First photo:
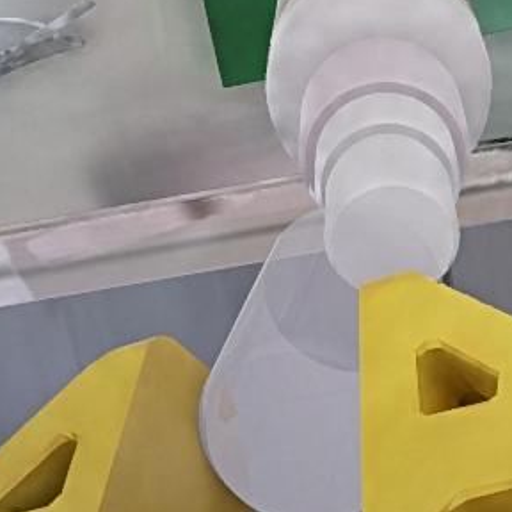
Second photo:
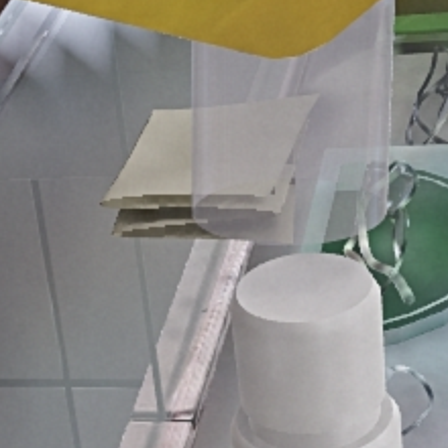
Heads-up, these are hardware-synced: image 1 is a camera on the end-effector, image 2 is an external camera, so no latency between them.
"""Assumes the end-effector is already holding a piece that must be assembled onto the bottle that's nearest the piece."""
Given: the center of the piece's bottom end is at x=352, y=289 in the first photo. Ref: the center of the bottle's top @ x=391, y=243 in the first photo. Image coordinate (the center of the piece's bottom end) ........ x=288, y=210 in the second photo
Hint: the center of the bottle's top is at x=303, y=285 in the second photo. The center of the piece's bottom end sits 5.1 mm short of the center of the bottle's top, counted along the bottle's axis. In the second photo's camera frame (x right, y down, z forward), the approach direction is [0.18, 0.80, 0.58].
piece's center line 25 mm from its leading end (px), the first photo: x=300, y=439
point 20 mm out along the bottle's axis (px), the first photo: x=397, y=353
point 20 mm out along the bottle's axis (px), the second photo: x=287, y=63
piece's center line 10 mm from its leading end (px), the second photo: x=290, y=95
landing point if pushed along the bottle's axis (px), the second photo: x=292, y=262
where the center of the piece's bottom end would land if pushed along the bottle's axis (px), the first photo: x=353, y=264
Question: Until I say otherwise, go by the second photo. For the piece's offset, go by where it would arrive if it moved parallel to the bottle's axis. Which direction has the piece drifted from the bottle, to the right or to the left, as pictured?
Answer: It has drifted to the left.
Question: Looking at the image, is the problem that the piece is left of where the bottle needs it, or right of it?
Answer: It's left of it.
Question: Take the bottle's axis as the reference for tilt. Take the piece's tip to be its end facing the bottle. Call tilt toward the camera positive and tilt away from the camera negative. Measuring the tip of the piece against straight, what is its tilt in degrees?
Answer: +7°
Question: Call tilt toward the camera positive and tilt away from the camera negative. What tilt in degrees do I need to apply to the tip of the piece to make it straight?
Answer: -7°
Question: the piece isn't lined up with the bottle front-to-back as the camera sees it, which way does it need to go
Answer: forward, toward the camera
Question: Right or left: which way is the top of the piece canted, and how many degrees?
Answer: Right, 5 degrees
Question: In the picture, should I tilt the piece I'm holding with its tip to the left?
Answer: No
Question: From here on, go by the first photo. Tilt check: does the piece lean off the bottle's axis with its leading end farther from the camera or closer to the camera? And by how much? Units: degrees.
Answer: farther, 2 degrees
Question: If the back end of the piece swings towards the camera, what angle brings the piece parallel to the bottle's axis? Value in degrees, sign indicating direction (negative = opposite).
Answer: -2
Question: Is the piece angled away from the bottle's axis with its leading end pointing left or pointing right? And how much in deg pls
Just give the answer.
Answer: right, 8 degrees
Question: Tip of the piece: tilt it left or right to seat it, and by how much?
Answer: Left by 8°
